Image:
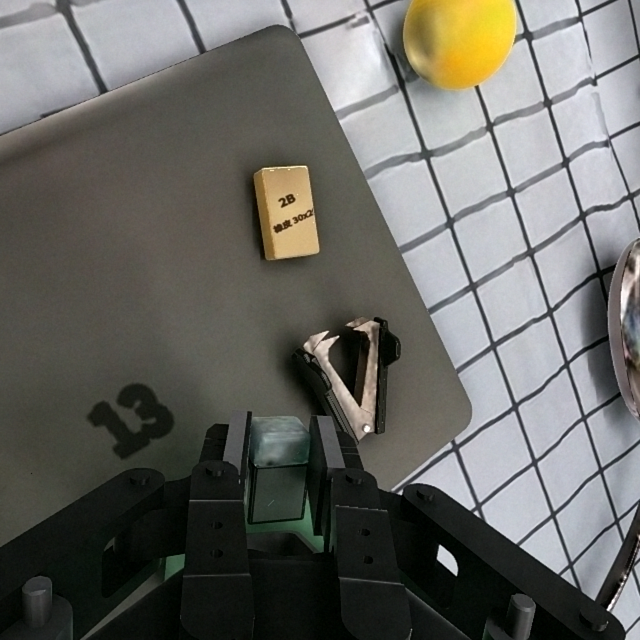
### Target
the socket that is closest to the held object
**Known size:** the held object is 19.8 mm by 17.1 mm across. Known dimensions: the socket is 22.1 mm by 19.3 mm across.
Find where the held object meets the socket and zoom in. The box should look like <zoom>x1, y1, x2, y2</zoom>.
<zoom>180, 380, 380, 580</zoom>
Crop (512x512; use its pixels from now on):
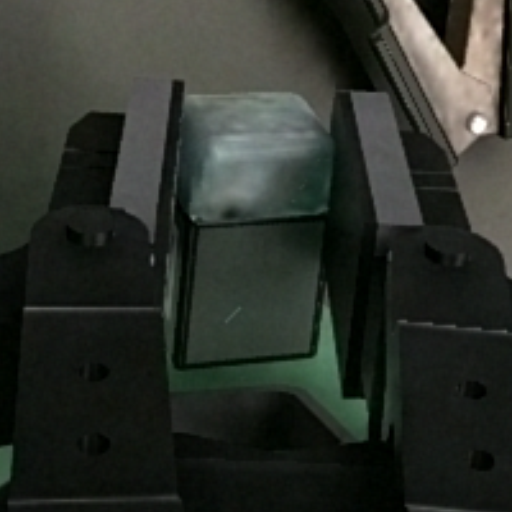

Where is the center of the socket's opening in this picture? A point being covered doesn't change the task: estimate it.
(238, 421)

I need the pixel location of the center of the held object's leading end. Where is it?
(230, 332)

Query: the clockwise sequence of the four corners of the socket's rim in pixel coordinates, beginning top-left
(137, 400), (289, 389), (344, 444), (180, 459)

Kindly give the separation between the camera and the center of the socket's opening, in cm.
21.2 cm

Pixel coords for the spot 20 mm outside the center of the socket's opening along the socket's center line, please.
(252, 270)

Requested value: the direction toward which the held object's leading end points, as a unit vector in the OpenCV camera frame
[-0.12, 0.97, 0.23]

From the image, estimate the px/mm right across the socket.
7.6

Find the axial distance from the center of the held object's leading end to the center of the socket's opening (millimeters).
9.5 mm

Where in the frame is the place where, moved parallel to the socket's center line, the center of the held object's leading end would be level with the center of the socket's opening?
(224, 402)

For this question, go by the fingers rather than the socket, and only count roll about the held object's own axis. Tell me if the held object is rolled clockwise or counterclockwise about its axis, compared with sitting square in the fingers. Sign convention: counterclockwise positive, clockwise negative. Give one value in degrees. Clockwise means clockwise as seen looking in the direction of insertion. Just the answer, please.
15

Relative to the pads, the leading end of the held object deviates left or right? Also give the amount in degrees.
0°

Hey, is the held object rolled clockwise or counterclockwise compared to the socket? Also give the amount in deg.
clockwise, 3°

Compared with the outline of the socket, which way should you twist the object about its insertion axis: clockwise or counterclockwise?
Twist it counterclockwise.

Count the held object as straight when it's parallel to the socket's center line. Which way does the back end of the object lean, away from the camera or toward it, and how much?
Toward the camera, 13 degrees.

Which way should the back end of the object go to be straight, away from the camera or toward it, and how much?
Away from the camera, 13 degrees.

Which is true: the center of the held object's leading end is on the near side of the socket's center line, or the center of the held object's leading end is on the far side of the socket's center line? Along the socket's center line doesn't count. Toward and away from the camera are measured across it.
far side

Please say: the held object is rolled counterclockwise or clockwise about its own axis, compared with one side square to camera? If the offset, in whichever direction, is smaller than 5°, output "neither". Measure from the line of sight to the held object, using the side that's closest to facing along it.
counterclockwise
